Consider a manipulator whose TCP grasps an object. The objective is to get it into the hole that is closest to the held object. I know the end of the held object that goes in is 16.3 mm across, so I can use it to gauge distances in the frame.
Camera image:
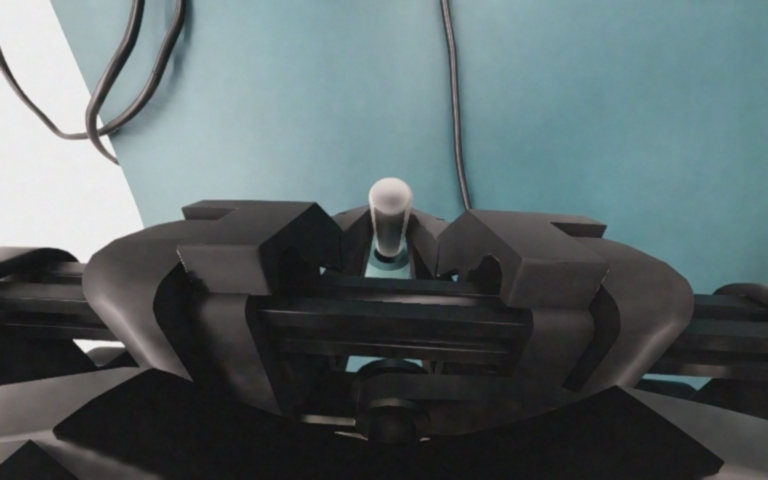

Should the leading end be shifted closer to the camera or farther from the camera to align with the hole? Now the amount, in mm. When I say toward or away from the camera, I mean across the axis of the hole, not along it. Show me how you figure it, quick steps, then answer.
Leading end at (389, 244), hole at (388, 252)
Gap along the axis ≈ 6.9 mm
Pushed straight in, it lands at (388, 252)
Its miss has a component of 0.3 px farther from the camera
Scale that way ≈ 1.15 px/mm
Offset = 0.3 / 1.15 = 0.3 mm
=> Closer, 0.3 mm

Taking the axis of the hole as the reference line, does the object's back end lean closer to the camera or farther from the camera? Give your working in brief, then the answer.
If it were straight, the object would be seen about 46° from end-on
It's seen about 18° from end-on
Its back end leans 46 - 18 = 28° closer to the camera, so its leading end points farther from the camera
=> Closer

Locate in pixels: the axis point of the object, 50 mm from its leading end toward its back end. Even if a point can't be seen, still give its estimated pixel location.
(391, 205)

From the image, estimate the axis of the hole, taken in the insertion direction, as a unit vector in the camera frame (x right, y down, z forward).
[-0.03, 0.73, 0.68]

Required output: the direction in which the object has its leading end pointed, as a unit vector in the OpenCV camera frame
[0.00, 0.33, 0.94]

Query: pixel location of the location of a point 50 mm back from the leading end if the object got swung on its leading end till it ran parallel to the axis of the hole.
(394, 166)

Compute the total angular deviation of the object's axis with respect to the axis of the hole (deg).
28°
